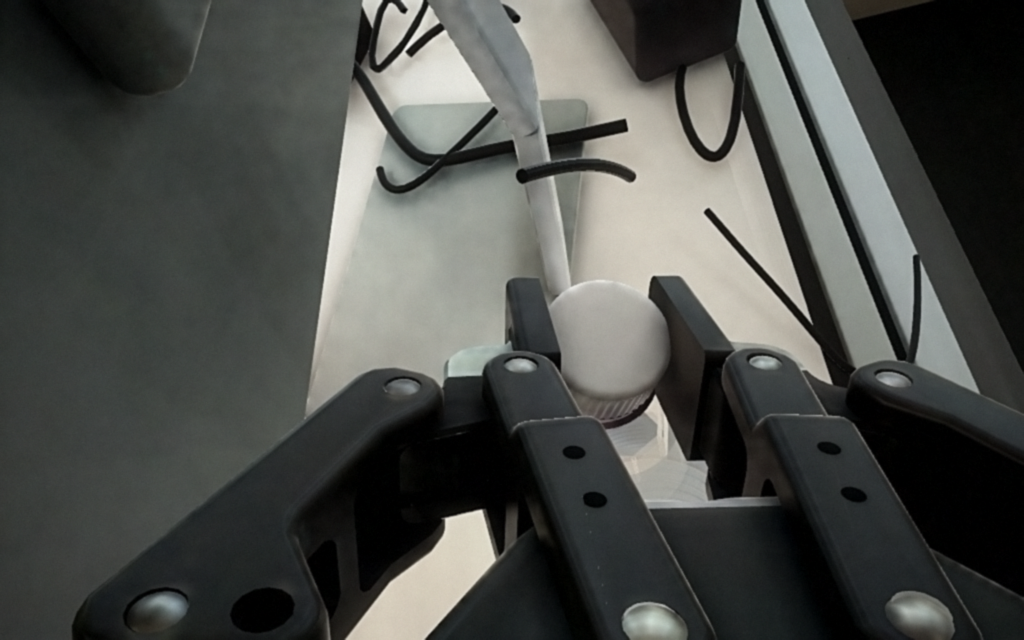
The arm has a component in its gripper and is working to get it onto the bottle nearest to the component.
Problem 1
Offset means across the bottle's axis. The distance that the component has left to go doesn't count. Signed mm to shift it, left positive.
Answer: -2.4 mm
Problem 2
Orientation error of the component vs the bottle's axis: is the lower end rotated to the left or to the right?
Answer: Left
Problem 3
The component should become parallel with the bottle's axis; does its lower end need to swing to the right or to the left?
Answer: Right
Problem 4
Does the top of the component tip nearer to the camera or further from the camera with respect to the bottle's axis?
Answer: Nearer
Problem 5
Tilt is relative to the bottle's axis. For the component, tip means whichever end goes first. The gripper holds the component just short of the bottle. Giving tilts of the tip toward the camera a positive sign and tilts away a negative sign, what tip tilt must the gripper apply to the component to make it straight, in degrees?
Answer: +9°
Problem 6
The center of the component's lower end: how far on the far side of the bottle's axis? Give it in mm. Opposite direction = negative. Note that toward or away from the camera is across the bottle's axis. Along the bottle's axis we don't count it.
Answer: +4.1
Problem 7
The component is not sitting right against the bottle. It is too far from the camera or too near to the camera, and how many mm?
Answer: Too far from the camera, by 4.1 mm.
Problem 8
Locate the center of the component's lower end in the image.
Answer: [592, 369]
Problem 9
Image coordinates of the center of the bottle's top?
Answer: [618, 419]
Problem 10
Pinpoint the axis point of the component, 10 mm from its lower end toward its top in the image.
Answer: [601, 349]
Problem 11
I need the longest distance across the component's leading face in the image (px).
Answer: 132 px
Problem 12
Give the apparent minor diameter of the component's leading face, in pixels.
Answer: 119 px
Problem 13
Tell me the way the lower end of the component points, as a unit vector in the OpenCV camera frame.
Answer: [-0.08, 0.44, 0.90]
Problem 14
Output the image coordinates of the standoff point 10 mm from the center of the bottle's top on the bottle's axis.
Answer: [613, 400]
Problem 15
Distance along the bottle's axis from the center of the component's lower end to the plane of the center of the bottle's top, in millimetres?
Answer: 18.1 mm
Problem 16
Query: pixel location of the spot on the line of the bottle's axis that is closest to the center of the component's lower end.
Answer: [608, 382]
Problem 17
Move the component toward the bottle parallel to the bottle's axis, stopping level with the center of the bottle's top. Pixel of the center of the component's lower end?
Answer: [603, 406]
